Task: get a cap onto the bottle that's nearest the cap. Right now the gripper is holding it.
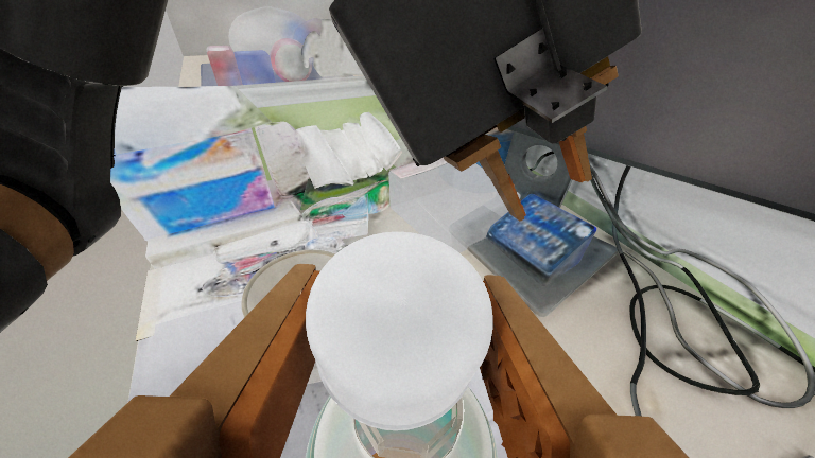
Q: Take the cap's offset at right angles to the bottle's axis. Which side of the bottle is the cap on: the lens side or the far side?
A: the far side
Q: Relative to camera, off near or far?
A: Far
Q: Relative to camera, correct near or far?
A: Near
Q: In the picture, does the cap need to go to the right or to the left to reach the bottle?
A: It needs to go to the right.
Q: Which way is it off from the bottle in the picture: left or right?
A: Left
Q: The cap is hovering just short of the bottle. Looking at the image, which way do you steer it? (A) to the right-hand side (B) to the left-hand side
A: A
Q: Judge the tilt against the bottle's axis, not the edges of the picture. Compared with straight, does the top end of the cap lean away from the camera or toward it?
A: toward
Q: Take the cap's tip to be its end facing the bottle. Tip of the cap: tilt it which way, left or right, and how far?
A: 2° to the right
